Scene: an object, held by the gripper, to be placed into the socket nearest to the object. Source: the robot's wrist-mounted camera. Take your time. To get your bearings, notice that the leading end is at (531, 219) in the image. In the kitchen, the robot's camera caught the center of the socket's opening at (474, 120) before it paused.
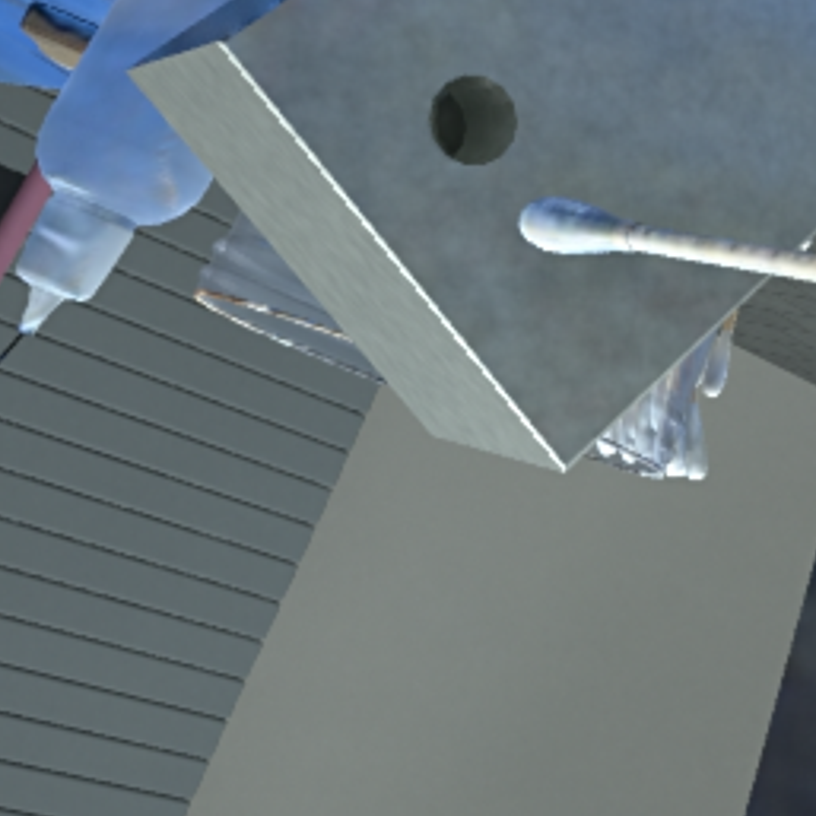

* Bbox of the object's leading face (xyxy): [511, 197, 550, 242]
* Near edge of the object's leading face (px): (511, 222)
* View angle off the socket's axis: 22 degrees
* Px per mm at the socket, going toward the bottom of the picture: 10.1
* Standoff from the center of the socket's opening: 25.0 mm
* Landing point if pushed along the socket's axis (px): (424, 219)
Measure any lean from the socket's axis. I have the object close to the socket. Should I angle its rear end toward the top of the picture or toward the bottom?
Top
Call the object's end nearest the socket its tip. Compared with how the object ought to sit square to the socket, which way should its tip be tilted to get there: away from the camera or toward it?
Away from the camera
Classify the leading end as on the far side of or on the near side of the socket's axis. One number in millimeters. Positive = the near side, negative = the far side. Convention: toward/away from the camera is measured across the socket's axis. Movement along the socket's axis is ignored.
5.9
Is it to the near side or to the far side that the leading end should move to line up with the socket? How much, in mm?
Far side, 5.9 mm
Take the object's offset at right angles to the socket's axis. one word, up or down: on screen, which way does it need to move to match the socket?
up
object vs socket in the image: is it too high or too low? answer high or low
low
